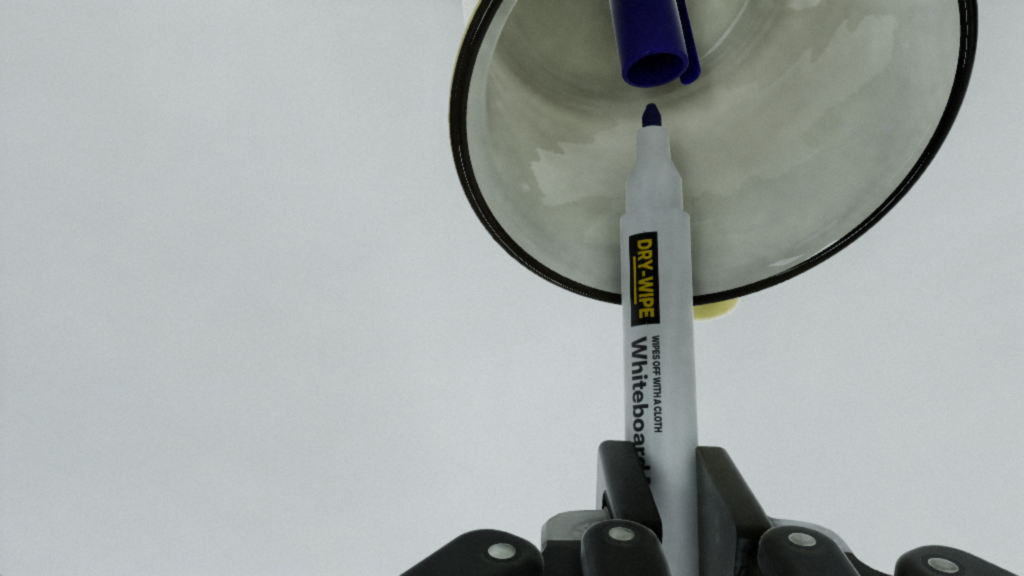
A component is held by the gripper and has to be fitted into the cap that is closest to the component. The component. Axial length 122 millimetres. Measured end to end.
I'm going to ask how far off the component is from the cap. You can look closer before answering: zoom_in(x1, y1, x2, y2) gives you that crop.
zoom_in(530, 20, 730, 220)
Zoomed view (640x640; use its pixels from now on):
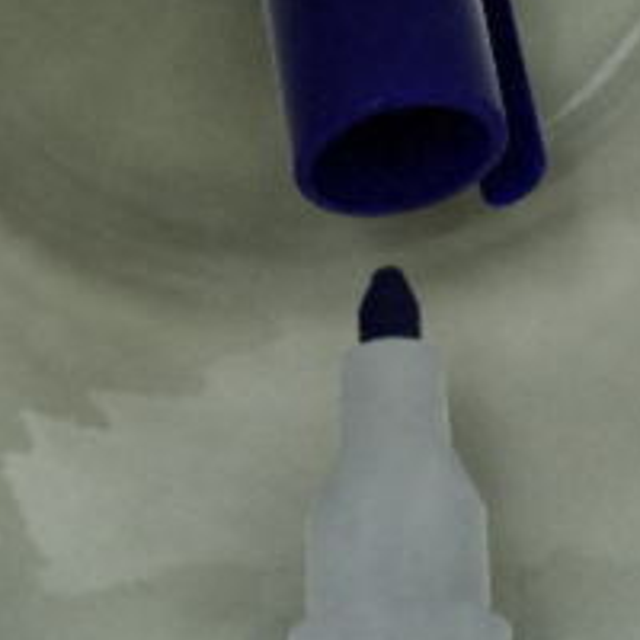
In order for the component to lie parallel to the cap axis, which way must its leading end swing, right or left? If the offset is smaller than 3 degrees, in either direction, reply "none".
Left
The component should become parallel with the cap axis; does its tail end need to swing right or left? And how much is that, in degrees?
7.6 degrees right
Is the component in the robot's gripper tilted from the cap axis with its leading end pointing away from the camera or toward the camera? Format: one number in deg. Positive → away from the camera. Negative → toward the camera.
-0.3
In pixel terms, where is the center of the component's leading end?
(387, 267)
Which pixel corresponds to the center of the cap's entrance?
(400, 159)
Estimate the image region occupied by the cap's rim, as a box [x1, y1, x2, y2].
[310, 105, 491, 209]
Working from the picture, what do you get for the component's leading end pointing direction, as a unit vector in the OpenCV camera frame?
[0.02, -0.96, 0.28]
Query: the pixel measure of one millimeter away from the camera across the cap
7.4
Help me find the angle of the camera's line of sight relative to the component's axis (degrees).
61.2
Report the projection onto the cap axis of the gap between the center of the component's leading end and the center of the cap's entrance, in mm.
8.4
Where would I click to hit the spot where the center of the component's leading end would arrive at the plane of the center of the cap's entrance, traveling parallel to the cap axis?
(369, 166)
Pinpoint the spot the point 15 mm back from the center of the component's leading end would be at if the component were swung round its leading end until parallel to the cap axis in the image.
(421, 453)
